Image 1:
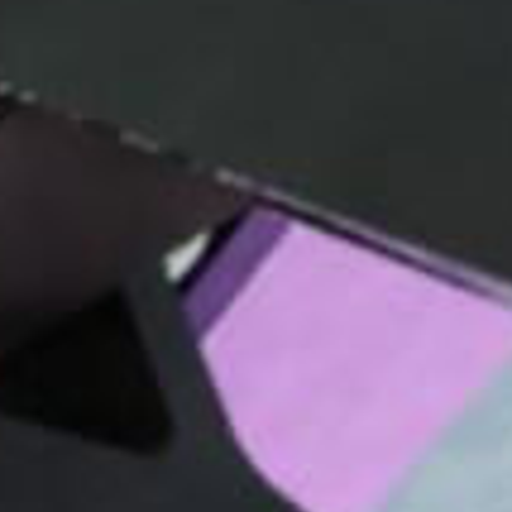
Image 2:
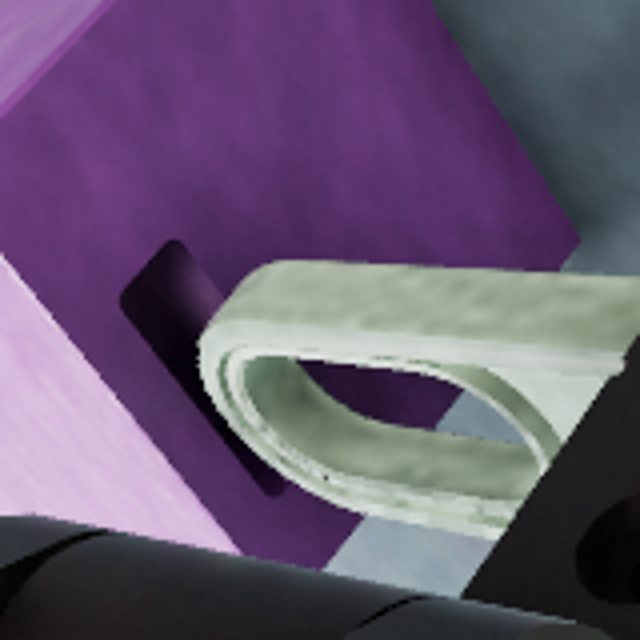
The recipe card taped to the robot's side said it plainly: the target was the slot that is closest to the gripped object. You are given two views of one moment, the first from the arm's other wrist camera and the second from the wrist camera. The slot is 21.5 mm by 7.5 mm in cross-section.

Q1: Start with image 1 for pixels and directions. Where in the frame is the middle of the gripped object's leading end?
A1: [172, 249]

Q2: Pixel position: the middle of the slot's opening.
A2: [180, 252]

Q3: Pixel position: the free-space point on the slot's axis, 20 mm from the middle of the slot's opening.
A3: [5, 220]

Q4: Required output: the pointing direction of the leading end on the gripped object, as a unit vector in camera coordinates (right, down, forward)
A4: [0.70, 0.33, 0.63]

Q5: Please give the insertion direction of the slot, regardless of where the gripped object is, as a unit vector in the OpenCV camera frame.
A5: [0.77, 0.19, 0.61]

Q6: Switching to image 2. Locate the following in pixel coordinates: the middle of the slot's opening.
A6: [225, 371]

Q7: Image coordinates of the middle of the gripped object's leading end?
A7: [236, 377]

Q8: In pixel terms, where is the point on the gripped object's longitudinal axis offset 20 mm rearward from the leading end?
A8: [442, 405]

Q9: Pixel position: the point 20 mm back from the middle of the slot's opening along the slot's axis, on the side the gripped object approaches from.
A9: [400, 375]

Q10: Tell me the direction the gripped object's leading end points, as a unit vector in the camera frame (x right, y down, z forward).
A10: [-0.65, -0.12, 0.75]

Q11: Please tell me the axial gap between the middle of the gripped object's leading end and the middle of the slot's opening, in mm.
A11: 1.4 mm

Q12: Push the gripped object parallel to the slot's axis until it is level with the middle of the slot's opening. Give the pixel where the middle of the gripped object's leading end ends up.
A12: [225, 377]

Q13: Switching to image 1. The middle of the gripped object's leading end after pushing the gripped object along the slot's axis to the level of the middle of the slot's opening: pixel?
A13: [184, 251]

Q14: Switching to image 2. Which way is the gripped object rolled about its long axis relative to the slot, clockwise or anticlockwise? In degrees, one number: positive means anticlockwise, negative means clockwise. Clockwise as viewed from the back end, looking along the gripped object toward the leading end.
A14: 0

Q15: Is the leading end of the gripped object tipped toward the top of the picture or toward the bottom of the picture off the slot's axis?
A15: up

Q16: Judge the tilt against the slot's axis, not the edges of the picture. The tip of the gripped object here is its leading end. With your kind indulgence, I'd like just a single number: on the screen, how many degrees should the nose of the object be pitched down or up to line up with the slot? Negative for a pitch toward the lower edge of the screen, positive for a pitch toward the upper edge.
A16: -4°

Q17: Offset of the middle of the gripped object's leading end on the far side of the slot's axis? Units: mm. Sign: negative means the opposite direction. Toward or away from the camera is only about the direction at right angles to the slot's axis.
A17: 0.1

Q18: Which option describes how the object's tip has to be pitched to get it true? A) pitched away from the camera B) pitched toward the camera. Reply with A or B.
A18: A

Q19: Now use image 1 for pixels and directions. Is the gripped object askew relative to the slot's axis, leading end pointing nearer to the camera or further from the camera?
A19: further

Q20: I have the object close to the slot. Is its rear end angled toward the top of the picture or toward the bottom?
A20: Top

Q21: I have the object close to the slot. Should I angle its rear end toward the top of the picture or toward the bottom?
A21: Bottom
